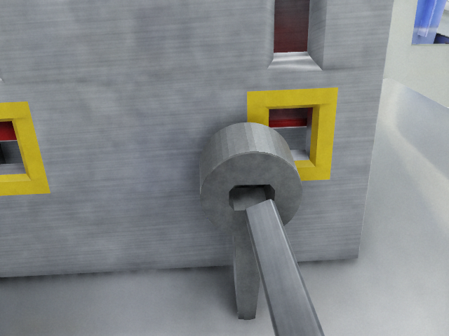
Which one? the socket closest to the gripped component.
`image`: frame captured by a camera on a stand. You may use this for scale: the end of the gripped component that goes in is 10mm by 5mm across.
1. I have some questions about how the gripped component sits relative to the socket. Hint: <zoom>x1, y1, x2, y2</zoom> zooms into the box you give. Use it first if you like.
<zoom>160, 150, 320, 310</zoom>
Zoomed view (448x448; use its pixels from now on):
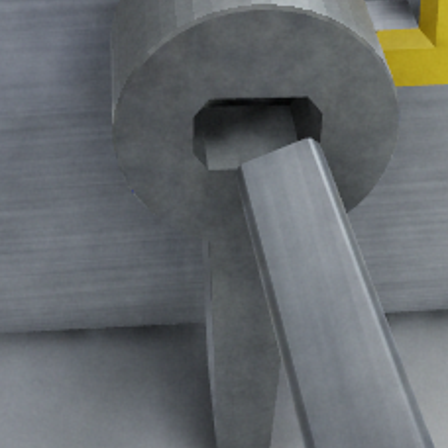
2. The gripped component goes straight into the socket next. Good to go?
Not yet. Swing the gripped component's tail end 3° left and 5° away from the camera, pivoting on its leading end. Turn it 22° clockwise, as seen from its tail end. Move the gripped component 1.8 mm left. Then guide it straight in.
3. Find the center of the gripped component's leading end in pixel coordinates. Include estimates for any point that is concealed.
(279, 163)
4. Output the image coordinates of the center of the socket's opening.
(257, 133)
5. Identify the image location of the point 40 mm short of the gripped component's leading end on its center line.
(351, 394)
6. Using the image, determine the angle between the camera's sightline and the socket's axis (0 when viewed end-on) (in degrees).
34°
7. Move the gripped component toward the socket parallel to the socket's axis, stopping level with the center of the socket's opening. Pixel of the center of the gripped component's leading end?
(273, 136)
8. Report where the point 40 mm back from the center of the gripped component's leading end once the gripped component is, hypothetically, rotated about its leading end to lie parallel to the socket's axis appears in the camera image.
(333, 427)
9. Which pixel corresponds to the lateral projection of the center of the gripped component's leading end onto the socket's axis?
(262, 160)
